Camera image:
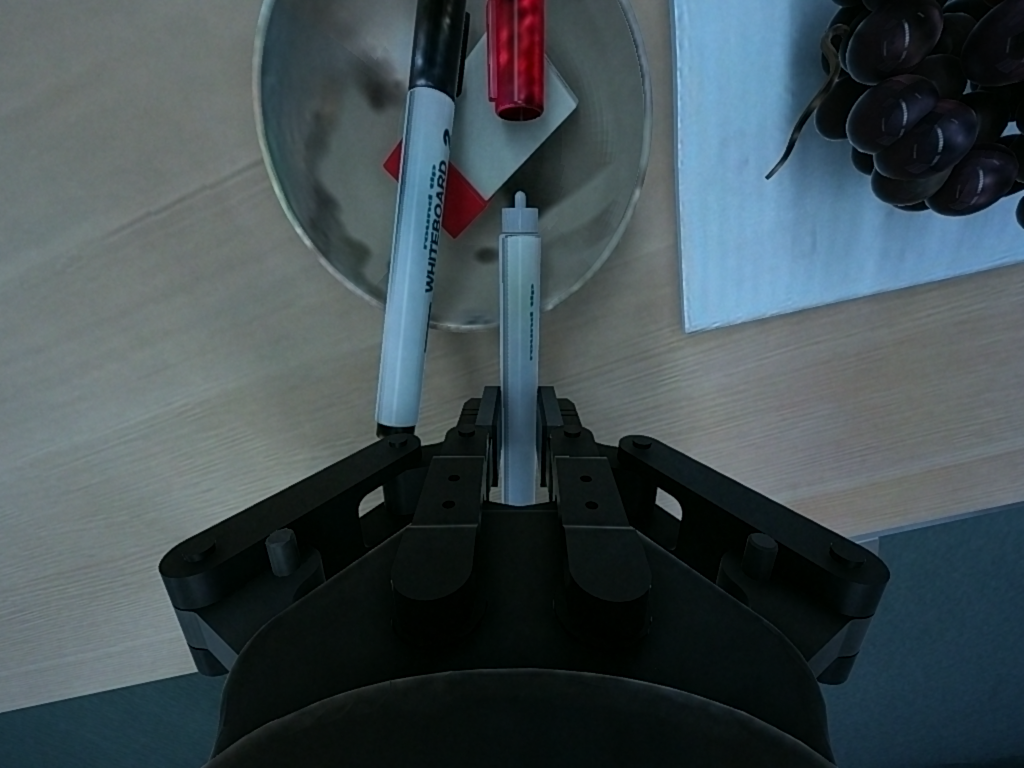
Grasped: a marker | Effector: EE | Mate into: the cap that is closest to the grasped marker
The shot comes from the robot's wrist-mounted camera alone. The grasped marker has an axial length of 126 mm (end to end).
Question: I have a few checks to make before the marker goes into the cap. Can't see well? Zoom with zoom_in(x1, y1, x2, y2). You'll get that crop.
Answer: zoom_in(390, 80, 670, 360)
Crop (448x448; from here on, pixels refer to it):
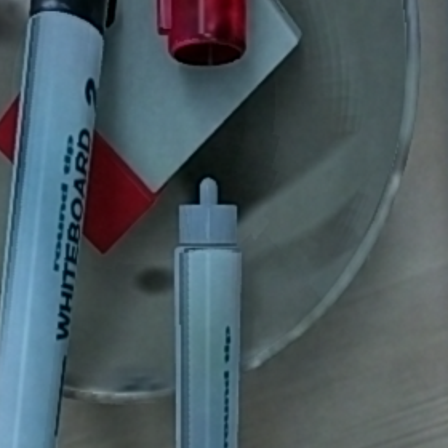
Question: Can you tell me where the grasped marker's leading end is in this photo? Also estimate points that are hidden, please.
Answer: (208, 178)
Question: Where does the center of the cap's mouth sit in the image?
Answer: (207, 55)
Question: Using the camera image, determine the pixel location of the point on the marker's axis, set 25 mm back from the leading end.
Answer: (207, 309)
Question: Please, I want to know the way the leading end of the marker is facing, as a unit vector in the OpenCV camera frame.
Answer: [0.00, -0.94, -0.35]
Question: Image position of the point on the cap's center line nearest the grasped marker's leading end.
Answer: (207, 179)
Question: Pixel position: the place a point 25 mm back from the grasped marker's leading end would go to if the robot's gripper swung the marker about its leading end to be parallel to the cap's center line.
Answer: (209, 310)
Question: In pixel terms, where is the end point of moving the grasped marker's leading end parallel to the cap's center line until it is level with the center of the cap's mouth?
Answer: (207, 51)
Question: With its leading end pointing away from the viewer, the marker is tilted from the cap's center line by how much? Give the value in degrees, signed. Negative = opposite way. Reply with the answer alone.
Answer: -4.0
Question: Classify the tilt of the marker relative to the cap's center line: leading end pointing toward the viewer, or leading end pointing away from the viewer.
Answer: toward
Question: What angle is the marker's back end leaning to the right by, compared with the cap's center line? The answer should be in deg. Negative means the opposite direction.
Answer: -0.8
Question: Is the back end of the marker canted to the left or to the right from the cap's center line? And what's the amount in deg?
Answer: 0.8° left
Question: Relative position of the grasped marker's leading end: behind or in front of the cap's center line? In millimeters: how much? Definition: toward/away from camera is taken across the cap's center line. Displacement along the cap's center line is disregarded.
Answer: 2 mm in front
